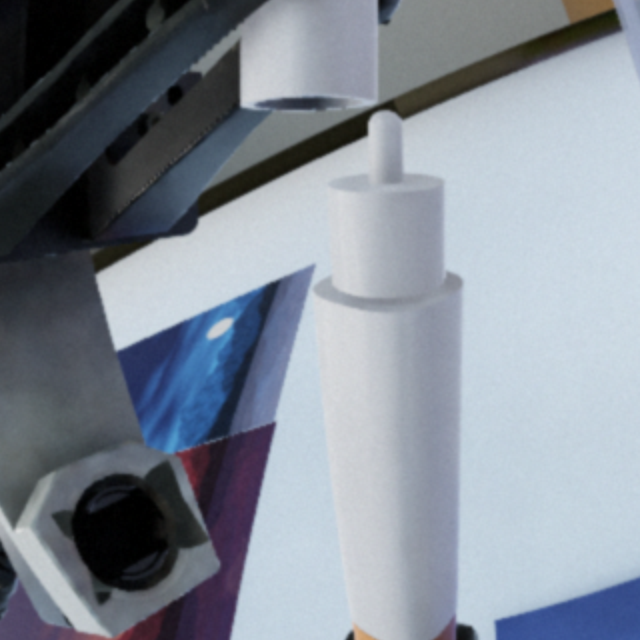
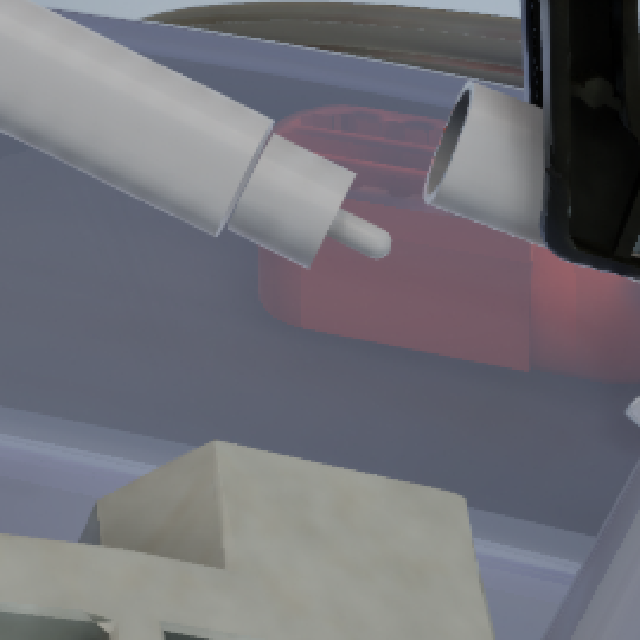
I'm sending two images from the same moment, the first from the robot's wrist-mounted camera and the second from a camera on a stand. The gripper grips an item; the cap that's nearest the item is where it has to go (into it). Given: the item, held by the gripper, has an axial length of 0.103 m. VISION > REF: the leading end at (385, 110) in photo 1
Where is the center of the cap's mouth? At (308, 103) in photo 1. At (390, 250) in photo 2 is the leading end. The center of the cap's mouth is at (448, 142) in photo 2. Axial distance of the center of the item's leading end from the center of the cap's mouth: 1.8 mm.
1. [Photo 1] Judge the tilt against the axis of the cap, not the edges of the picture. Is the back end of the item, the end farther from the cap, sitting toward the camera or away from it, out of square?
Away from it
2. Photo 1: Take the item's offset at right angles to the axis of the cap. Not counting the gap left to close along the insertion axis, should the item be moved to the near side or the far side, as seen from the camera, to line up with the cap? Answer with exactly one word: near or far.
far
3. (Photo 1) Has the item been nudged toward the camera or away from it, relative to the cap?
Toward it
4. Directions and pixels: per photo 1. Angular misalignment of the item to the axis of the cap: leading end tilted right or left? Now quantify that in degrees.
left, 1°
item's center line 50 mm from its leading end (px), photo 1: (401, 555)
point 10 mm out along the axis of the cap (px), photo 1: (309, 202)
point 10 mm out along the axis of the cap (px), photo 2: (352, 106)
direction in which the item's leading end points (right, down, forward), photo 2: [0.90, 0.44, -0.04]
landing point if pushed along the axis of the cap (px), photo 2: (407, 256)
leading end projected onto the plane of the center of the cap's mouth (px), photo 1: (385, 89)
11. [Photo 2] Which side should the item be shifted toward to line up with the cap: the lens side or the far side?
the far side
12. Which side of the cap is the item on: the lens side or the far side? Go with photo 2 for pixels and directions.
the lens side
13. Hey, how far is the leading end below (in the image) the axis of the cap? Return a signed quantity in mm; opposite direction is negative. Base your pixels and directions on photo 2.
12
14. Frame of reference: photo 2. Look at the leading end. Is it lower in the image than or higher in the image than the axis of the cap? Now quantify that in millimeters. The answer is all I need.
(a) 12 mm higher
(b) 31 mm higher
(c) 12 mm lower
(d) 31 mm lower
c
